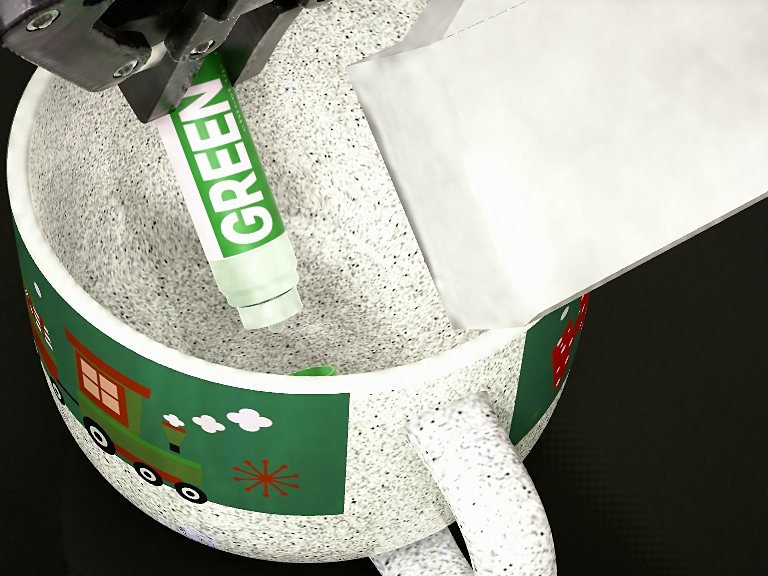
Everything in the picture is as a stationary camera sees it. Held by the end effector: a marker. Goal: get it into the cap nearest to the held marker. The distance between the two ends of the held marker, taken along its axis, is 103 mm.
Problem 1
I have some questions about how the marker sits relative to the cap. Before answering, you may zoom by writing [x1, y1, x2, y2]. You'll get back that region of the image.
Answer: [60, 60, 480, 480]
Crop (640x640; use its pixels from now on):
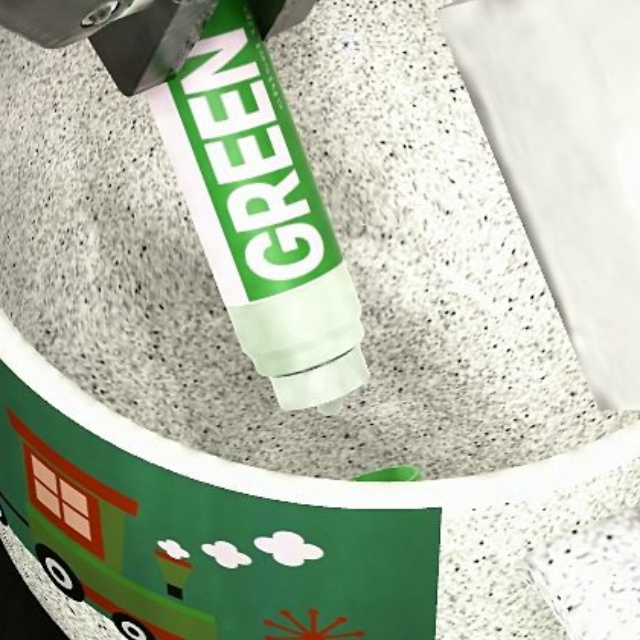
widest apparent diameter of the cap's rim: 100 px
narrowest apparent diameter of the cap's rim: 23 px
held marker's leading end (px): (334, 414)
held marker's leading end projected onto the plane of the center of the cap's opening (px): (358, 490)

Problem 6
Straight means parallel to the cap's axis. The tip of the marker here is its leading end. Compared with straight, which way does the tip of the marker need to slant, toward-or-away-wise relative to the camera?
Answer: Toward the camera

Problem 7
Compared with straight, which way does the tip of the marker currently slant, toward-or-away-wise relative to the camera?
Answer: Away from the camera
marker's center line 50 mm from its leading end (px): (211, 85)
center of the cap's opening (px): (367, 485)

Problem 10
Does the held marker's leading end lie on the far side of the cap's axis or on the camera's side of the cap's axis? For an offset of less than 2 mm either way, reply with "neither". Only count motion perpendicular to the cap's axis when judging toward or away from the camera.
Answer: neither

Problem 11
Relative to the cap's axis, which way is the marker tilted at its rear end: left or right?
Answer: left

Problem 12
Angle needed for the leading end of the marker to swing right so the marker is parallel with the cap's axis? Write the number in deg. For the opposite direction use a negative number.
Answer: -2.8
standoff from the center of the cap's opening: 11.6 mm
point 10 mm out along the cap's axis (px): (346, 420)
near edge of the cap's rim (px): (371, 496)
